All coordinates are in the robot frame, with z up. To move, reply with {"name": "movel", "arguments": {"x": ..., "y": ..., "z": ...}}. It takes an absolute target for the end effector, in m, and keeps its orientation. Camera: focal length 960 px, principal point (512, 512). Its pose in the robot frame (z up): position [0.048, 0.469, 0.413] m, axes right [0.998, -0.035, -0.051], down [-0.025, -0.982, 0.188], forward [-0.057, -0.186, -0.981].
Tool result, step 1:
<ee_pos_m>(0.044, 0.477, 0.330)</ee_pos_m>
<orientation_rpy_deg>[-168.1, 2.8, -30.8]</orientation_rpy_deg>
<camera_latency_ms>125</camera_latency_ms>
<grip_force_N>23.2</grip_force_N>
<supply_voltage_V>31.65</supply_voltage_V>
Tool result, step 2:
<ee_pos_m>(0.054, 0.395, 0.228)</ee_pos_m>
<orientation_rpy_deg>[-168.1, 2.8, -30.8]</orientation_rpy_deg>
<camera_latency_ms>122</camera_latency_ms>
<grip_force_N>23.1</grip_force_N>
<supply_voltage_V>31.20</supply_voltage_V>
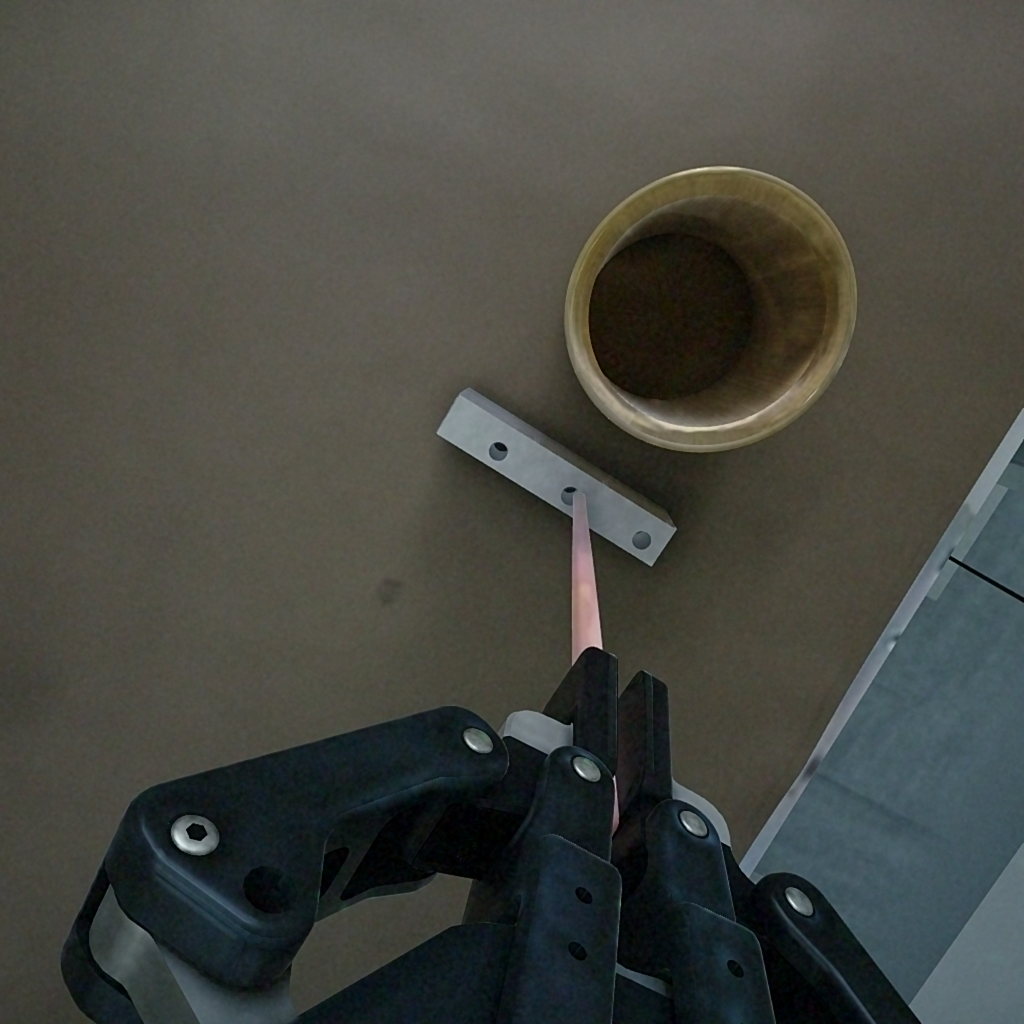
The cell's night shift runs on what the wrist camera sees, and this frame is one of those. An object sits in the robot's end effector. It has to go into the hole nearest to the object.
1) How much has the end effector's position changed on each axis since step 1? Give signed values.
(0.010, -0.082, -0.102)
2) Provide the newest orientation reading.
[-168.1, 2.8, -30.8]
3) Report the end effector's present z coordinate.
0.228 m
